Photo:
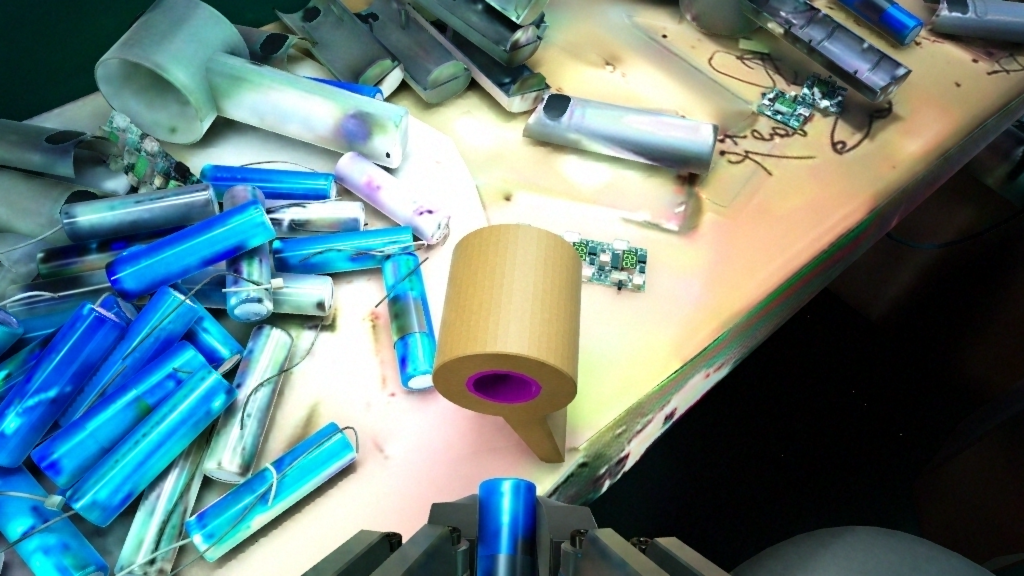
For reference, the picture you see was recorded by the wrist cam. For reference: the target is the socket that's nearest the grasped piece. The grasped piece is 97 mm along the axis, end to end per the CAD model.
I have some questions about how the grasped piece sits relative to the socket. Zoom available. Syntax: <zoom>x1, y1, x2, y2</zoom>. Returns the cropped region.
<zoom>340, 256, 660, 576</zoom>
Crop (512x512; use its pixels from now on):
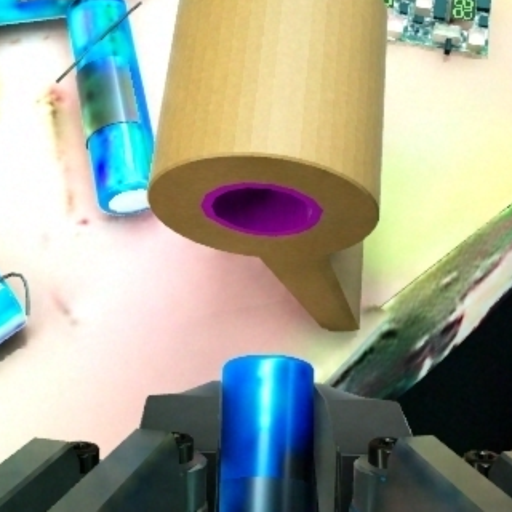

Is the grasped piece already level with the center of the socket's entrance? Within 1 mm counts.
No
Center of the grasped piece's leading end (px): x=268, y=365
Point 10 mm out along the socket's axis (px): x=257, y=255
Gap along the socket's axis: 32 mm
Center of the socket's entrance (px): x=262, y=211
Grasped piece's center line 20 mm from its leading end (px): x=265, y=473
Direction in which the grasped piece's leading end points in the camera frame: [0.02, -0.87, 0.50]

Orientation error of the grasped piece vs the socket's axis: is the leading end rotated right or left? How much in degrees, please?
Left, 4 degrees

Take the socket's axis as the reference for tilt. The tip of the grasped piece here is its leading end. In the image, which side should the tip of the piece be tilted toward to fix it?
Right
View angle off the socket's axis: 64 degrees

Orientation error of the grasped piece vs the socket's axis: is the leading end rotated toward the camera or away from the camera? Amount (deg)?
Toward, 4 degrees
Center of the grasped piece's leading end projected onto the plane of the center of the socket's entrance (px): x=282, y=213
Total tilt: 6 degrees
